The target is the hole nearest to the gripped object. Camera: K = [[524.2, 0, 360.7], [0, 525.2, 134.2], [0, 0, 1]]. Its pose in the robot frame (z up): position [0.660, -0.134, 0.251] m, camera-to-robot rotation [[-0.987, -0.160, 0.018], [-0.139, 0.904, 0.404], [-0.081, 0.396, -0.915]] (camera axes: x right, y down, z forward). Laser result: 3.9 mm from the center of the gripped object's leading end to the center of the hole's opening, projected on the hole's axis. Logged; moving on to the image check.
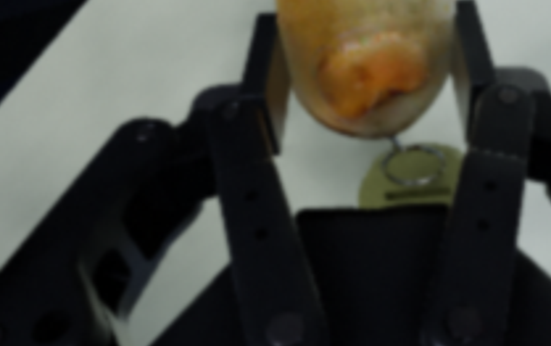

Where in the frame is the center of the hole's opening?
[417, 193]

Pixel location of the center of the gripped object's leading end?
[415, 184]

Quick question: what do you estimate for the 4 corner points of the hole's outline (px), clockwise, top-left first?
[383, 192], [450, 186], [451, 195], [383, 201]

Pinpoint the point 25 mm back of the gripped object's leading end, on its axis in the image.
[411, 148]

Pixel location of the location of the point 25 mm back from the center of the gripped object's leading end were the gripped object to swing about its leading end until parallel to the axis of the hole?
[410, 148]

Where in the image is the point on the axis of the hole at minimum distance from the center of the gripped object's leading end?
[416, 189]

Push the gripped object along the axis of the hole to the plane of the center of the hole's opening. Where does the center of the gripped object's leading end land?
[416, 189]

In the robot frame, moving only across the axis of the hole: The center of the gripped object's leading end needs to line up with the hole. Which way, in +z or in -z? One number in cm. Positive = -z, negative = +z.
-0.21

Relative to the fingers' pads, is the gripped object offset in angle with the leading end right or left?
Right

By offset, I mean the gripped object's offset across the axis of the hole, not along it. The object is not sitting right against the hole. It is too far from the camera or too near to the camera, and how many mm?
Too far from the camera, by 2.4 mm.

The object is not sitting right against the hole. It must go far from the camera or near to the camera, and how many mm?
Near to the camera, by 2.4 mm.

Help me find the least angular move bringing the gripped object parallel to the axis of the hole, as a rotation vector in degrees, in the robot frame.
[-1, 0, 1]

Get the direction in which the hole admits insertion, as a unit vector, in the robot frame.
[-0.25, 0.84, -0.48]

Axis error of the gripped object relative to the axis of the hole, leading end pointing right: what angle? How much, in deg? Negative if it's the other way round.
-1
